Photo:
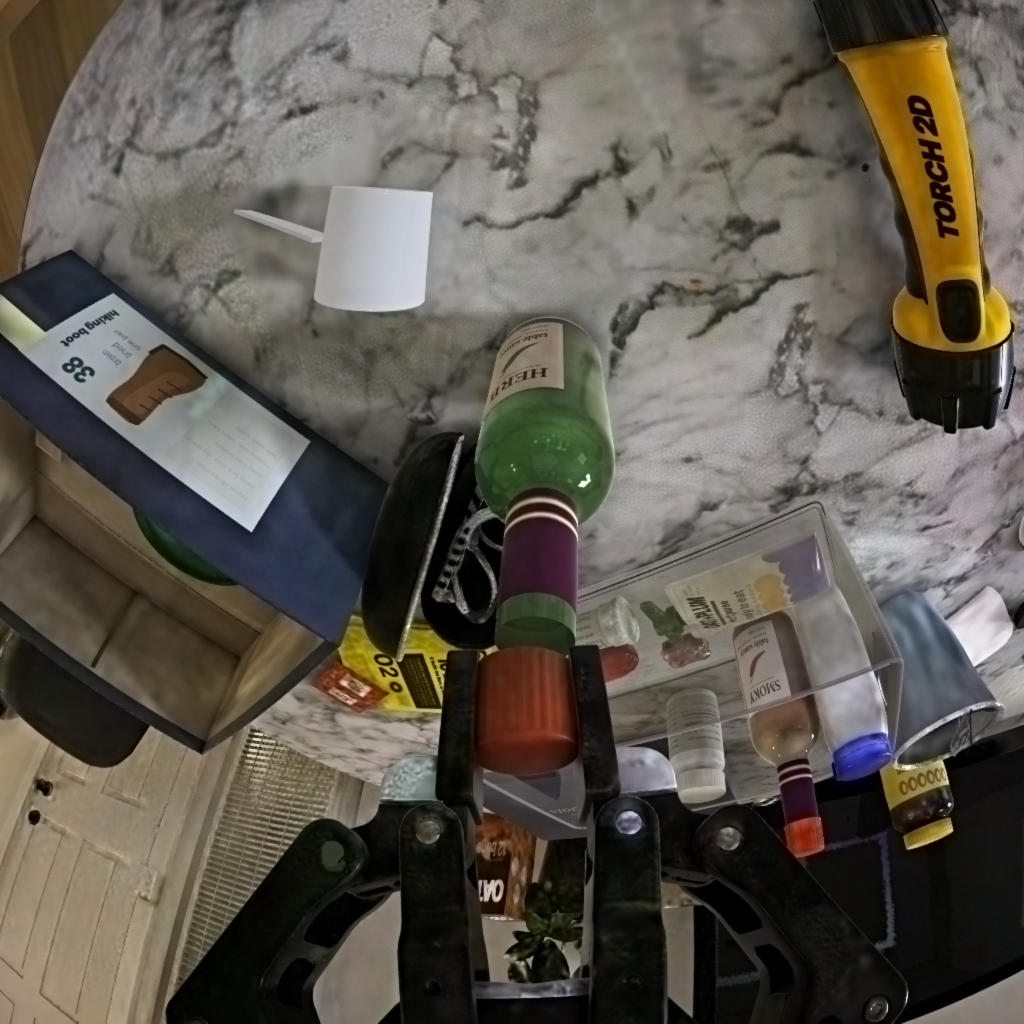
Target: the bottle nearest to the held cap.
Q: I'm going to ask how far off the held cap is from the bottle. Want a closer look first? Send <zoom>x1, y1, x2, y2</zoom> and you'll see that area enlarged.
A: <zoom>430, 550, 670, 790</zoom>
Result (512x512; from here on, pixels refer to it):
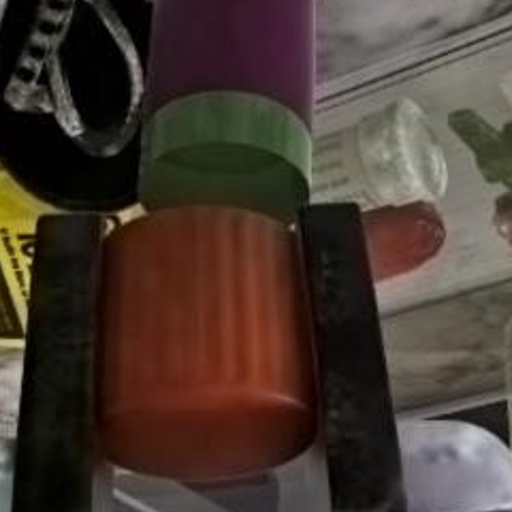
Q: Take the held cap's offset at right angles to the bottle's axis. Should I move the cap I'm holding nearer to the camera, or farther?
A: I should move it farther.
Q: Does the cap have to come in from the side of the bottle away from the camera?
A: No
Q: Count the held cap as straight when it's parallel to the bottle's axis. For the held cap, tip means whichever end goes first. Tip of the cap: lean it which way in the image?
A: Right
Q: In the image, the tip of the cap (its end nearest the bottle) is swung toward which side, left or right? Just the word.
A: left
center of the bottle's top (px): [223, 195]
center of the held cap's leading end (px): [199, 264]
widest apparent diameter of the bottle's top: 174 px
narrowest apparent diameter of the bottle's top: 100 px
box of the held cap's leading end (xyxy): [91, 203, 306, 317]
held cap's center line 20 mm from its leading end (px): [204, 427]
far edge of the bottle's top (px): [219, 242]
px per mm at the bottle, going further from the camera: 4.9
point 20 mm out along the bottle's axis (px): [213, 344]
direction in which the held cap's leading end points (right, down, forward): [-0.01, -0.65, 0.76]
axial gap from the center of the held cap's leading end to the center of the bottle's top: 10.8 mm
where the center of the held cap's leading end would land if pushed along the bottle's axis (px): [205, 187]
